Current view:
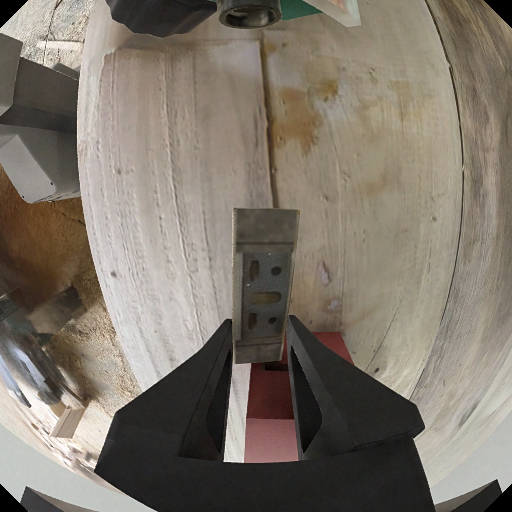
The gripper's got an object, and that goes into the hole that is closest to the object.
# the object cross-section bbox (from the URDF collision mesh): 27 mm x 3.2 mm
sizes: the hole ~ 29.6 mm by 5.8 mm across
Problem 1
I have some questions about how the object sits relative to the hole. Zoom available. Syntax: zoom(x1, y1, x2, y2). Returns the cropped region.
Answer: zoom(150, 140, 390, 380)
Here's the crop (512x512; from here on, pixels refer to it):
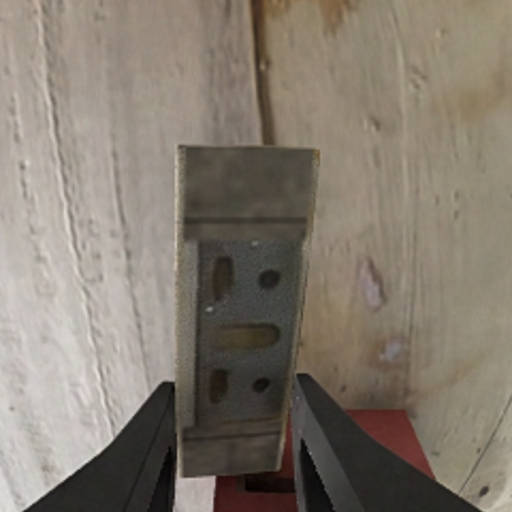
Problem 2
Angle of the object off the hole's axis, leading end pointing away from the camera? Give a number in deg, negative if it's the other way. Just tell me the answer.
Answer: +4
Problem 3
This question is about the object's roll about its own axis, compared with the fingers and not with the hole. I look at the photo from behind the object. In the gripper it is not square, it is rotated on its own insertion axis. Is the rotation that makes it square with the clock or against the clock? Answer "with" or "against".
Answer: with
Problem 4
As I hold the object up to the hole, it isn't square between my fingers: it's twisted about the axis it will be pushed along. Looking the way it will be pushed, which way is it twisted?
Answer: Counterclockwise
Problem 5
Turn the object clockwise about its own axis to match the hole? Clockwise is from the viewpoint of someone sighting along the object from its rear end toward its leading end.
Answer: Yes
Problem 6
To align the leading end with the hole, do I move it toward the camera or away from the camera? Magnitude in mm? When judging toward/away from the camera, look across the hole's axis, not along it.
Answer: Toward, 0.8 mm
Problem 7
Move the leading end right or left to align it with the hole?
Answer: Right
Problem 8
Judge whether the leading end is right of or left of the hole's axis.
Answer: Left
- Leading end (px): (228, 471)
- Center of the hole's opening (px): (302, 485)
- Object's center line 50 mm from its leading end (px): (240, 301)
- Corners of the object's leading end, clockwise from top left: (175, 470), (277, 462), (280, 470), (176, 479)
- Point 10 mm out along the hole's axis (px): (307, 457)
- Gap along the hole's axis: 1.4 mm
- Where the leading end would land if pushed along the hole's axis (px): (228, 475)
